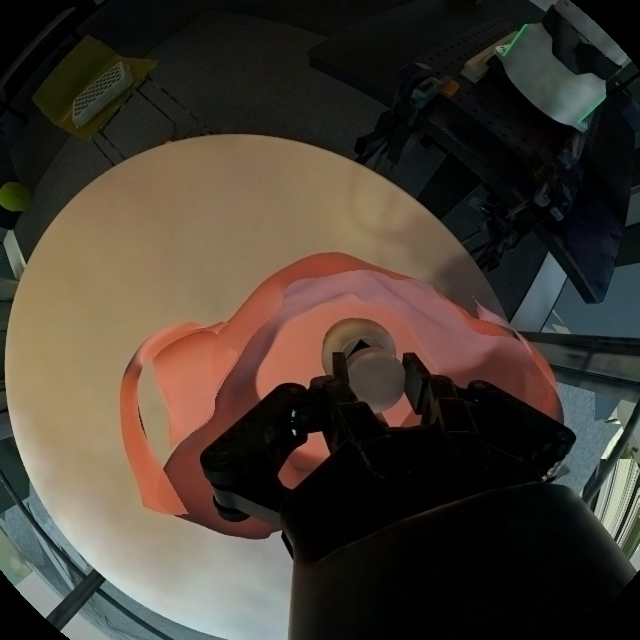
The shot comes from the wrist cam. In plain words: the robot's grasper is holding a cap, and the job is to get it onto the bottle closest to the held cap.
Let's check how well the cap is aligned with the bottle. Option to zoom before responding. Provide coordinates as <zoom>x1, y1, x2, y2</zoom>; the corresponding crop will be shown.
<zoom>310, 320, 430, 440</zoom>
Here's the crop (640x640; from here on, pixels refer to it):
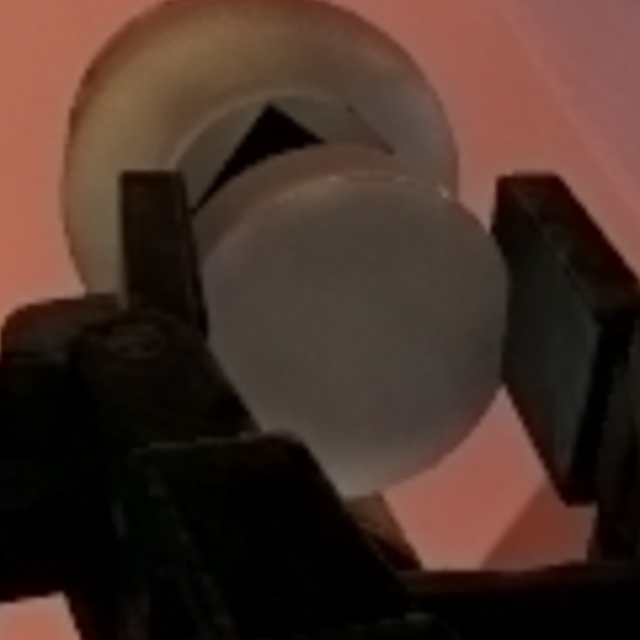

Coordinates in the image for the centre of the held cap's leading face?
(324, 305)

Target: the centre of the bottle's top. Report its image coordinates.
(288, 223)

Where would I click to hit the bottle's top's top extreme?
(290, 94)

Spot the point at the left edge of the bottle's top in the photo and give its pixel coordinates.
(159, 224)

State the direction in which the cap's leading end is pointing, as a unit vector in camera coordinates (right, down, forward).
[-0.06, -0.17, 0.98]

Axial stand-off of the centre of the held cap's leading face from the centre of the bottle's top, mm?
Unclear when looking along the axis: roughly 2 to 21 mm. A side view would settle it.

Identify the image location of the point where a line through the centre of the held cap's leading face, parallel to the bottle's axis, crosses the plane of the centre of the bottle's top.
(316, 294)

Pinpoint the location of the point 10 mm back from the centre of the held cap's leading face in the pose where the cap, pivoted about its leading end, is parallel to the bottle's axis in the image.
(339, 324)

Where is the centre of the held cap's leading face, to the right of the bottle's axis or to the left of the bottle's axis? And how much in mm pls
right, 3.6 mm

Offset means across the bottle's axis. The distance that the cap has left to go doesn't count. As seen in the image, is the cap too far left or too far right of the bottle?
Too far right

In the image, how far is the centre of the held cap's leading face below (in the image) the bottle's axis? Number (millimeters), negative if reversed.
8.7

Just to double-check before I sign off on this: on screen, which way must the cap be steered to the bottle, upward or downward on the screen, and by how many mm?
Upward, 8.7 mm

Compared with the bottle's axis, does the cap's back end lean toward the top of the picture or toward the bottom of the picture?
down

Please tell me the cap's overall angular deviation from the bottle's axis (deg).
10.4°
